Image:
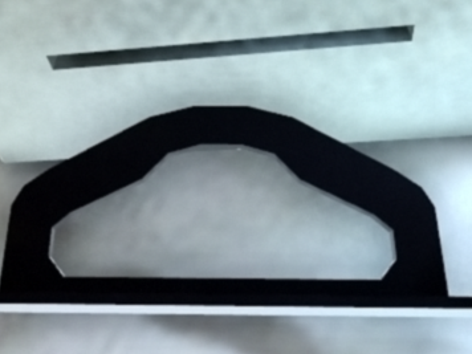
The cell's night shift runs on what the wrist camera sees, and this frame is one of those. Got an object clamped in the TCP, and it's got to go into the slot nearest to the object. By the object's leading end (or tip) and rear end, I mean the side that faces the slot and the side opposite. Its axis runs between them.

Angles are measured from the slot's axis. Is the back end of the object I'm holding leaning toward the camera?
No.
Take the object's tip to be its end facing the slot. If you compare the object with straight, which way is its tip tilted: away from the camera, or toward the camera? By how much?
Toward the camera, 17 degrees
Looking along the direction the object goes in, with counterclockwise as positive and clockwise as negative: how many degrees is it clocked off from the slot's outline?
-7°
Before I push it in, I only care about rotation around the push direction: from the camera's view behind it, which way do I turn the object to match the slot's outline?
Counterclockwise
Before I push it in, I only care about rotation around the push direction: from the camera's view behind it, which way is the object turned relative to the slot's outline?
Clockwise
